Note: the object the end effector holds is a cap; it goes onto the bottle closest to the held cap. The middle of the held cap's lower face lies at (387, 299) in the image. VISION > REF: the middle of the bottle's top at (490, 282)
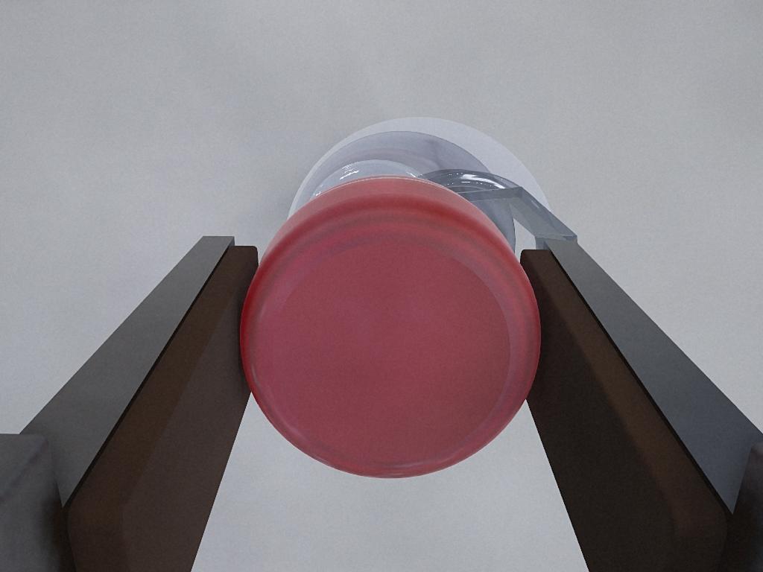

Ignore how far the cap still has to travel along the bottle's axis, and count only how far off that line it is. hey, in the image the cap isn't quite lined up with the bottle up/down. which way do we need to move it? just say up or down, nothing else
up

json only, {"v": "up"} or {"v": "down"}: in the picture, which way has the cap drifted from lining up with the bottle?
{"v": "down"}

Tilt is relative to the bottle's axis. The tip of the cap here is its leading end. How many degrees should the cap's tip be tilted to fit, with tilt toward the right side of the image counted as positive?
-5°

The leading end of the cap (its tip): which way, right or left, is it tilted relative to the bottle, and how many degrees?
Right, 5°

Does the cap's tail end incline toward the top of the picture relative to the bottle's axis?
no

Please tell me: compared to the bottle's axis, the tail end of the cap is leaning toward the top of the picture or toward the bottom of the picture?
down

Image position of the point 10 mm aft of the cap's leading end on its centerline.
(389, 328)

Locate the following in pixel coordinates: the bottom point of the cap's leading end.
(387, 411)

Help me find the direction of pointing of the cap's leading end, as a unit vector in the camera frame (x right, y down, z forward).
[0.00, -0.30, 0.95]

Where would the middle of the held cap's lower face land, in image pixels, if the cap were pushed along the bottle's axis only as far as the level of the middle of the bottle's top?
(383, 293)

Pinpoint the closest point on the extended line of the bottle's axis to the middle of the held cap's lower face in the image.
(502, 287)
